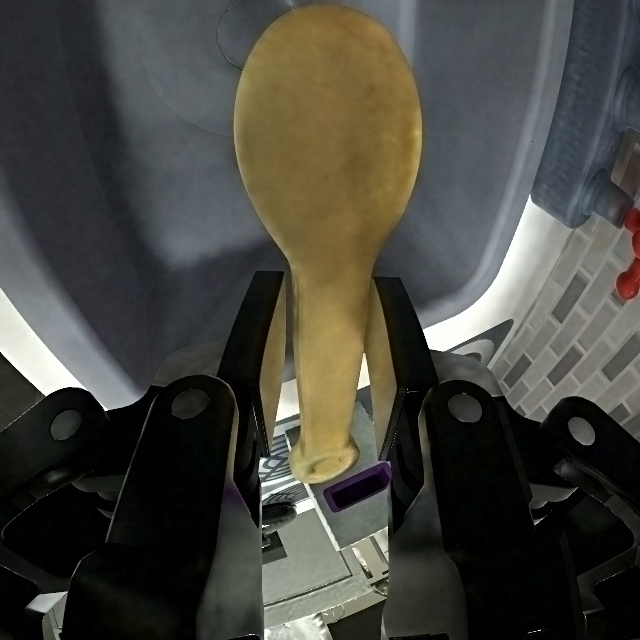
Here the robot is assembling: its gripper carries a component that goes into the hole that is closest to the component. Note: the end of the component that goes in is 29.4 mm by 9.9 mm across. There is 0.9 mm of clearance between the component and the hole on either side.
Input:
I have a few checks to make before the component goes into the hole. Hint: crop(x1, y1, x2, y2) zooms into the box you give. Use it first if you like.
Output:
crop(140, 230, 460, 550)
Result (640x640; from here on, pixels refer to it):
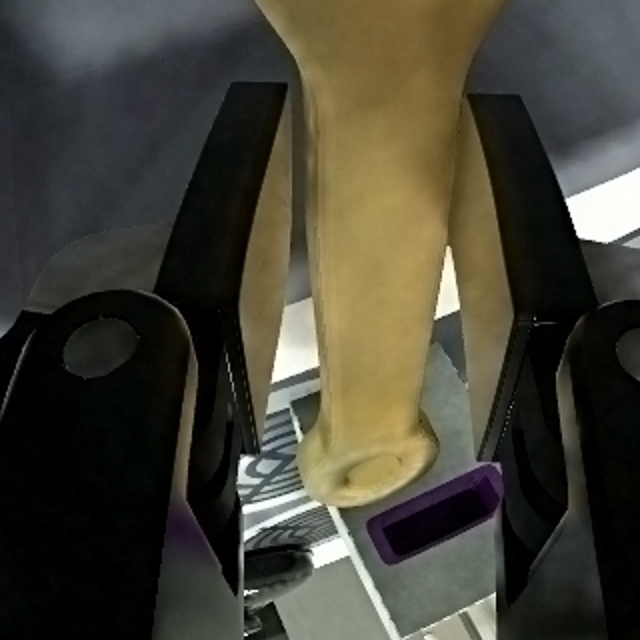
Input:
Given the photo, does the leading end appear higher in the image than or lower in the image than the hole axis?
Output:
higher
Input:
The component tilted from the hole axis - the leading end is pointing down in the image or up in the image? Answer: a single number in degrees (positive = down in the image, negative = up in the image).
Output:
14
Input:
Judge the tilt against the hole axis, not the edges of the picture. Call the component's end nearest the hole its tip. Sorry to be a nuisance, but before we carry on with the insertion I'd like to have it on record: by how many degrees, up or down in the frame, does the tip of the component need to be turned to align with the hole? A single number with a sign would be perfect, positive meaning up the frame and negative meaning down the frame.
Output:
+14°
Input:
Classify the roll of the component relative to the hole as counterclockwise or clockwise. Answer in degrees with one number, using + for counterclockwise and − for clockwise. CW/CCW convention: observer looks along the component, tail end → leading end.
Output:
-7
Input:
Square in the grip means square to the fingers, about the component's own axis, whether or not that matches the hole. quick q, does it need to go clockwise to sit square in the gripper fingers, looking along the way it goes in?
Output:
yes
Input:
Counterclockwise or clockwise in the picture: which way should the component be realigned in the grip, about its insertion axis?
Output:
clockwise
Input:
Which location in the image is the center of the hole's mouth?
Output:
(441, 513)
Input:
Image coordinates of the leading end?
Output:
(366, 488)
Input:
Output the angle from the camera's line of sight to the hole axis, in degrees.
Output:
14°
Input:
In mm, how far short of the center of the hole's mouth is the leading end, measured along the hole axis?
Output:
Hard to tell from nearly end-on: about 15 to 34 mm. A side view would settle it.
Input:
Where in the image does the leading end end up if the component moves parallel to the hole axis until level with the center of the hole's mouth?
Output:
(365, 508)
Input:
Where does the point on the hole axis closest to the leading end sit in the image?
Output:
(452, 493)
